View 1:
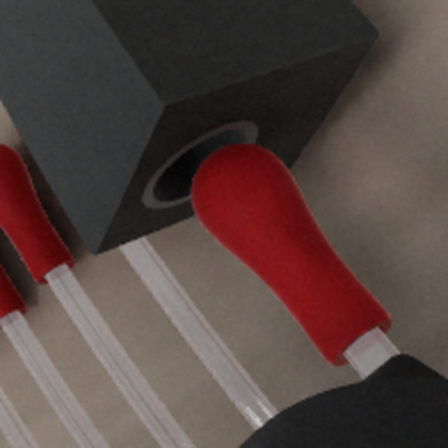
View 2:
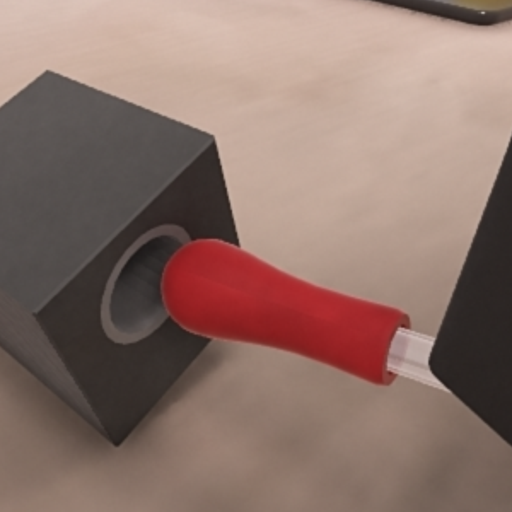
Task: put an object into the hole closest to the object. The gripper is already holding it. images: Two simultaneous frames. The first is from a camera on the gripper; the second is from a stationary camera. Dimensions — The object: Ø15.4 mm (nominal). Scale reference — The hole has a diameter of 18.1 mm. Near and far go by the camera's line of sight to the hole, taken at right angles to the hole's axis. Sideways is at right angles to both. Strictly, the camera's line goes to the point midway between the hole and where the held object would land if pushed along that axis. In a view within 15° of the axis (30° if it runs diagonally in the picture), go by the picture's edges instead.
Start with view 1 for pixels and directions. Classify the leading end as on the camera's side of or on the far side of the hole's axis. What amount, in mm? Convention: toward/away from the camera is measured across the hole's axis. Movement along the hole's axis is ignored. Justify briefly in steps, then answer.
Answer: View 1: leading end at [215, 159], hole at [201, 166]
View 2: leading end at [170, 274], hole at [149, 284]
Let g be the gap along the axis, d the offset away from view 1's camera, and s the offset to the right in view 1
s ≈ 2.5 mm
In view 1 it looks 0.3 mm out along the axis: 0.94 g + 0.35 d = 0.3
In view 2 it looks -3.4 mm across the axis (down is positive): 0.97 d - 0.25 s = -3.4
Solving: g = 1.4 mm, d = -2.9 mm
Answer: 2.9 mm to the camera's side
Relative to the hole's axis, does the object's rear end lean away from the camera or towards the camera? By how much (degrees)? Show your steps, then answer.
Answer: If it were straight, the object would be seen about 70° from end-on
It's seen about 59° from end-on
Its rear end leans 70 - 59 = 11° towards the camera, so its leading end points away from the camera
Answer: 11° towards
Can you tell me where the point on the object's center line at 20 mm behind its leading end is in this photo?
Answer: [288, 252]
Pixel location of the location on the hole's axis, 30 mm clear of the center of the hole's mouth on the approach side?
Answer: [313, 316]
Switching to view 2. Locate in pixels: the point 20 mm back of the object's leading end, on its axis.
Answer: [278, 310]
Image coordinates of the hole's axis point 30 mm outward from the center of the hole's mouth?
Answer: [304, 380]
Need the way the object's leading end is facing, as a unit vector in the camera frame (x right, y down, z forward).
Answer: [-0.76, -0.19, 0.63]
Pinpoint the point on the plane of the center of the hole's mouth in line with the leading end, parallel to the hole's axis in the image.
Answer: [164, 270]
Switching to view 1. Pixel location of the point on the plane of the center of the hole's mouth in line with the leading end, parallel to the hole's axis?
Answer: [210, 152]
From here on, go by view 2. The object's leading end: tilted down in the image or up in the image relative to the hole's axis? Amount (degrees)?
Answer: 10° down
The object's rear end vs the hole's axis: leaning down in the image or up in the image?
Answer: Up
